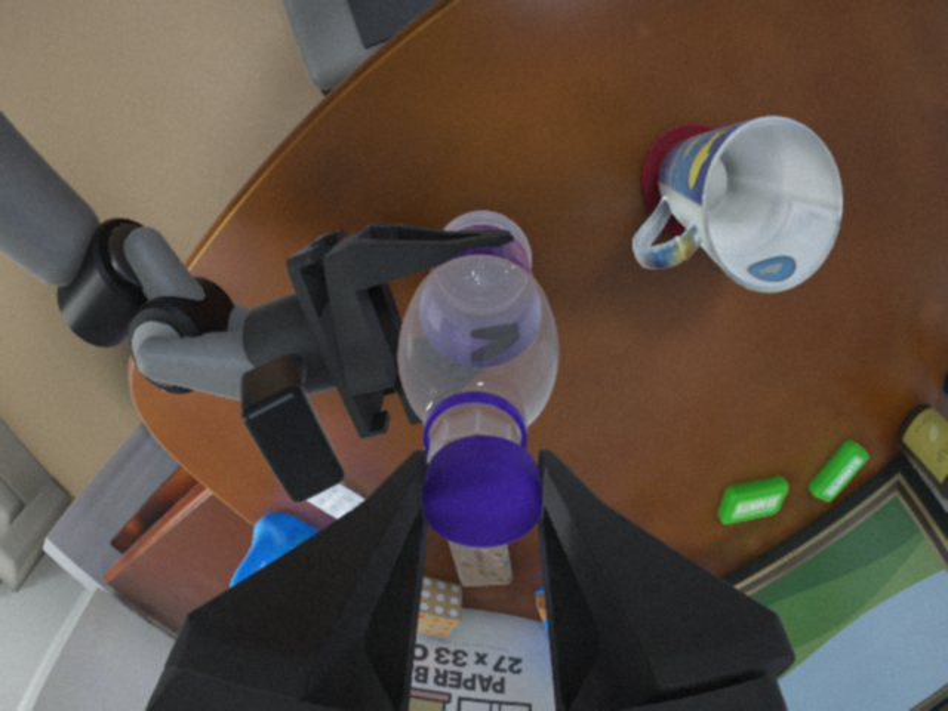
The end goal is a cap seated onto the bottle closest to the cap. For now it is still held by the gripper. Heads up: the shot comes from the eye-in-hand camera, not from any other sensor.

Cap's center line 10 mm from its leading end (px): [482, 507]
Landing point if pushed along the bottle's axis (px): [482, 473]

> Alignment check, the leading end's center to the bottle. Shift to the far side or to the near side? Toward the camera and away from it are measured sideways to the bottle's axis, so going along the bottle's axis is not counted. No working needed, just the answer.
Near side

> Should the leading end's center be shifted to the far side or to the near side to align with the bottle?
Near side
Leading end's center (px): [482, 480]
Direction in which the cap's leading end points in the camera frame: [0.01, -0.43, 0.90]

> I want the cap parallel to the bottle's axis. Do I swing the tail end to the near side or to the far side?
Far side
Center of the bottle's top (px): [474, 466]
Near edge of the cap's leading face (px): [484, 434]

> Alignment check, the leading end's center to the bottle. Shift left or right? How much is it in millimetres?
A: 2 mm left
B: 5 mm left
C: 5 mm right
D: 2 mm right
A

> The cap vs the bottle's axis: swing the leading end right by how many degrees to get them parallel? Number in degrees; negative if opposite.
1
